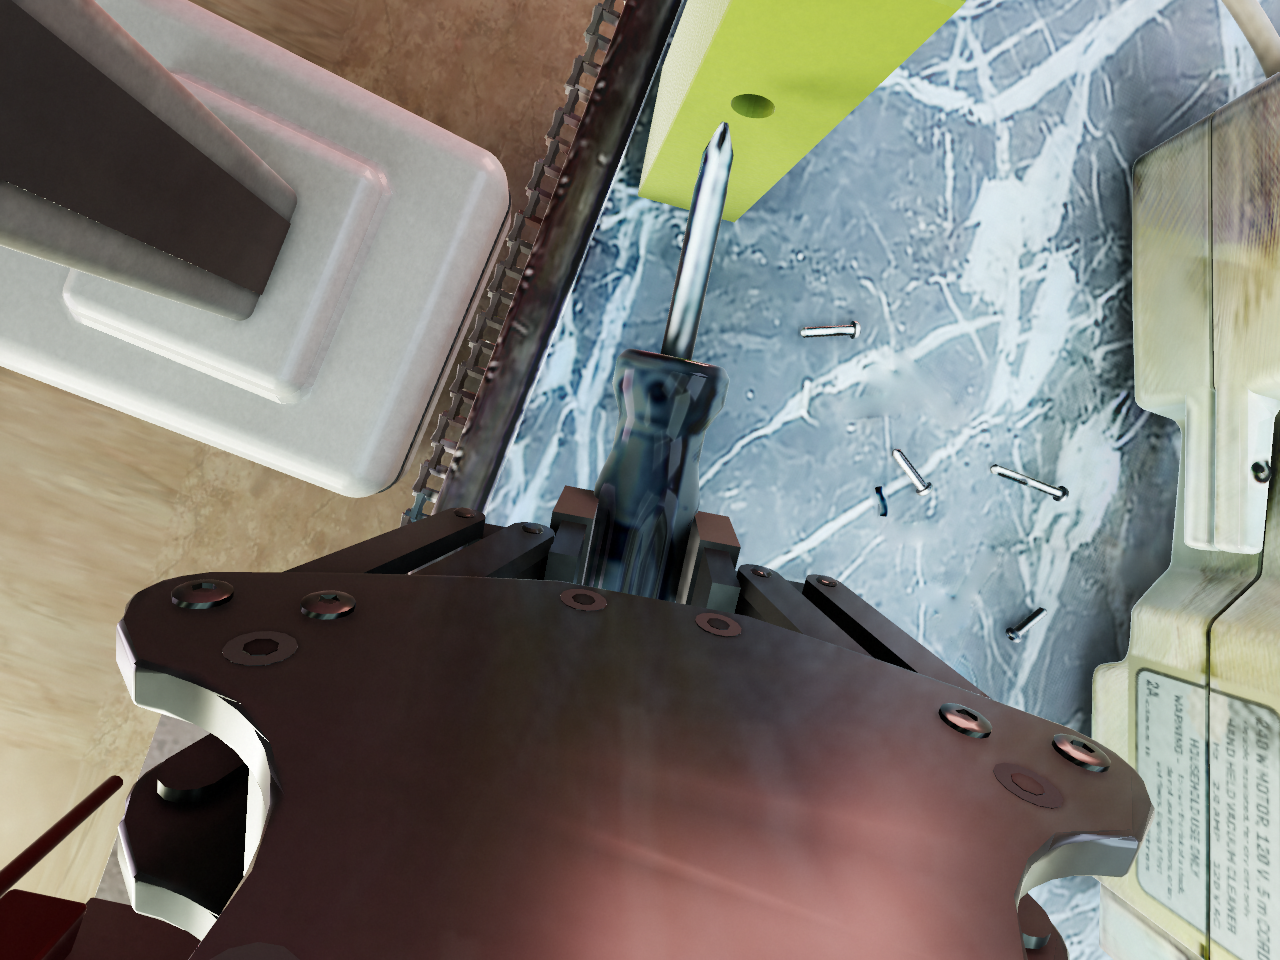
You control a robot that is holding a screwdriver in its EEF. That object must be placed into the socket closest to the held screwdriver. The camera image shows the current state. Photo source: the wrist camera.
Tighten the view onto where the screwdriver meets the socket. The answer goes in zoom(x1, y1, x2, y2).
zoom(520, 0, 880, 360)
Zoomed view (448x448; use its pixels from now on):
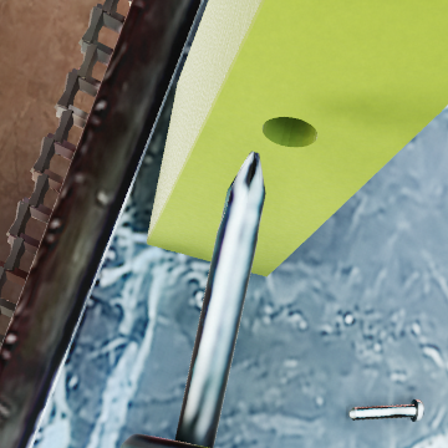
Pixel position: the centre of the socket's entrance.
[289, 132]
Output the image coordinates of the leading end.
[254, 153]
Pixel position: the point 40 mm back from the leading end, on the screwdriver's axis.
[194, 444]
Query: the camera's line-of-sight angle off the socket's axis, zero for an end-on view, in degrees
63.0°
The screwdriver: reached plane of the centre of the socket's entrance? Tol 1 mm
No
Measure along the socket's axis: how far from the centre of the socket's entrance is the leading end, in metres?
0.0070 m
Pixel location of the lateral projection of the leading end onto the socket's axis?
[279, 181]
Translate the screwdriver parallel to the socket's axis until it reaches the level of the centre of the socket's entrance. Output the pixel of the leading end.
[265, 101]
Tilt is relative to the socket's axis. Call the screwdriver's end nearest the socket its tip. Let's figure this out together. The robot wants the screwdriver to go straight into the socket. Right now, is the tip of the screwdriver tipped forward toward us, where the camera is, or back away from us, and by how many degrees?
Forward toward us, 6.8 degrees.
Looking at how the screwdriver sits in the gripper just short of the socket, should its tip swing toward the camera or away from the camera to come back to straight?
Its tip should swing 6.8° away from the camera.
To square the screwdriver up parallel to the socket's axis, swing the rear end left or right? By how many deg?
Right, 0.3°
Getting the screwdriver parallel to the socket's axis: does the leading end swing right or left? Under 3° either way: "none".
none
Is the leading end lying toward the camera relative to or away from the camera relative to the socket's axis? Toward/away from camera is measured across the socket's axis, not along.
Toward
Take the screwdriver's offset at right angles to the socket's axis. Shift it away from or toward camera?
Away
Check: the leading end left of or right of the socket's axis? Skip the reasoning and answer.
Left
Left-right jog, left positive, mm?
-4.3 mm
